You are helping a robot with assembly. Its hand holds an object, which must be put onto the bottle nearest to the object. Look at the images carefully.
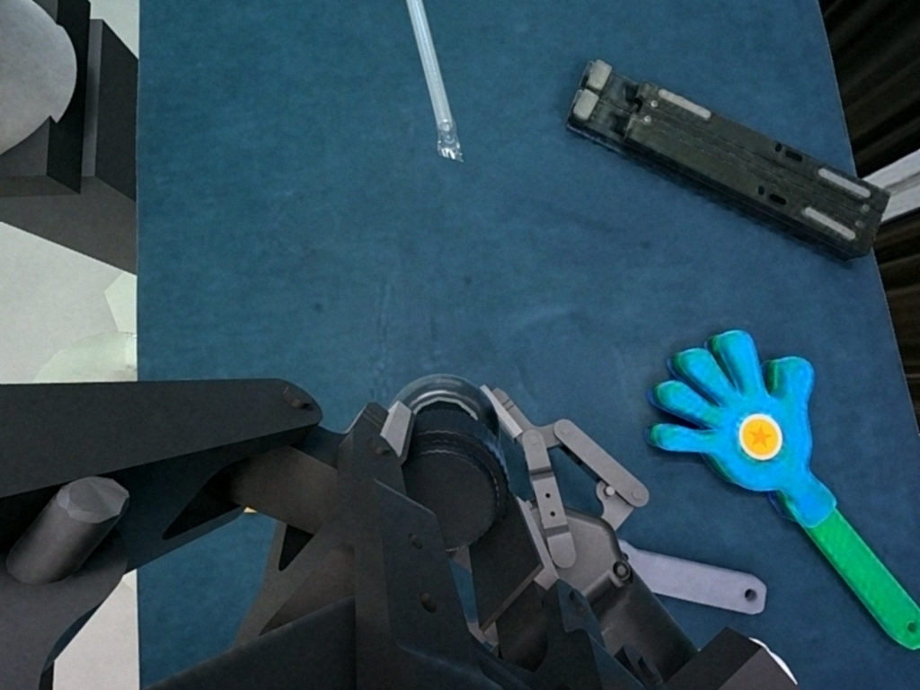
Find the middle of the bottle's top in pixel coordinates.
x=442, y=437

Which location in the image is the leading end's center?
x=443, y=466

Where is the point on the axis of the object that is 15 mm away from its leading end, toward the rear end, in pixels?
x=440, y=492

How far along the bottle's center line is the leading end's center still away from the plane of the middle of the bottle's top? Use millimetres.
Can't tell exactly from nearly end-on: probably 30 to 49 mm. A look from the side would settle it.

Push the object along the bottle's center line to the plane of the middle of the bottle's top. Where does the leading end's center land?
x=442, y=450

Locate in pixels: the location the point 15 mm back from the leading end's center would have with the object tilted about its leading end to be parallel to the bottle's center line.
x=443, y=475

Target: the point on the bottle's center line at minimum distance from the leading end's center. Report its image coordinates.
x=443, y=450

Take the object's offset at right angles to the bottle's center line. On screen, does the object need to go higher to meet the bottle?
Yes

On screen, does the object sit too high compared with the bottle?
No

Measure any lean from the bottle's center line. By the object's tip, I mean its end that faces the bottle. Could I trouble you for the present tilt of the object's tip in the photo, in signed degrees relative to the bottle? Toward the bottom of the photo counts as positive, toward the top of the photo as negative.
-20°

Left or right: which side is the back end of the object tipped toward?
Left

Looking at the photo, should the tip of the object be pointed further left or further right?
It should be pointed further left.
